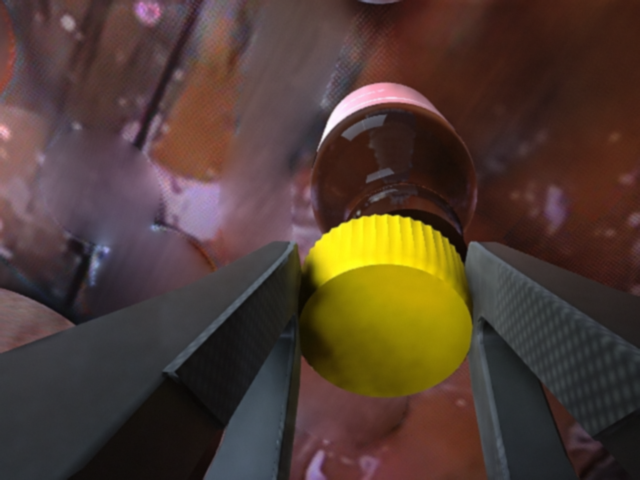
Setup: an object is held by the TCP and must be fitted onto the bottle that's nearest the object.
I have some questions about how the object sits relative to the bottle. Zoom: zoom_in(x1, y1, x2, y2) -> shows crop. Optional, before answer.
zoom_in(250, 120, 570, 440)
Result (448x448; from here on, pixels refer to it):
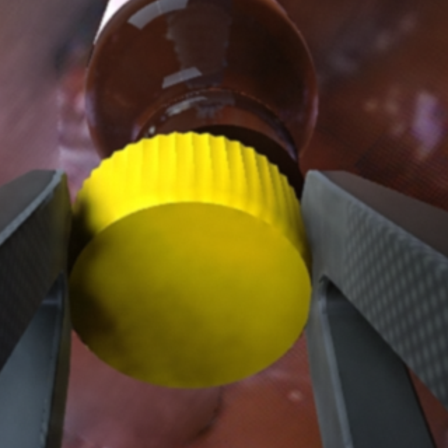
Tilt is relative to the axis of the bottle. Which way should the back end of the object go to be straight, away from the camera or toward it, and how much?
Toward the camera, 10 degrees.
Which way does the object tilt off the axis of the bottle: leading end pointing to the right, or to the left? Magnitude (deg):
right, 1 deg
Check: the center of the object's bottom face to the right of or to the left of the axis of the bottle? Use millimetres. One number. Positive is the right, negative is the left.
-5
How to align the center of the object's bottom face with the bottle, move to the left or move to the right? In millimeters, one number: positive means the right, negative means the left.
5
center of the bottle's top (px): (218, 207)
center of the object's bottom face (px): (184, 233)
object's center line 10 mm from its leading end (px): (186, 281)
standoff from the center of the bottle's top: 8 mm
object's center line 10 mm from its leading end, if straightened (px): (186, 269)
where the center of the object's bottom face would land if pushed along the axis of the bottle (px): (182, 207)
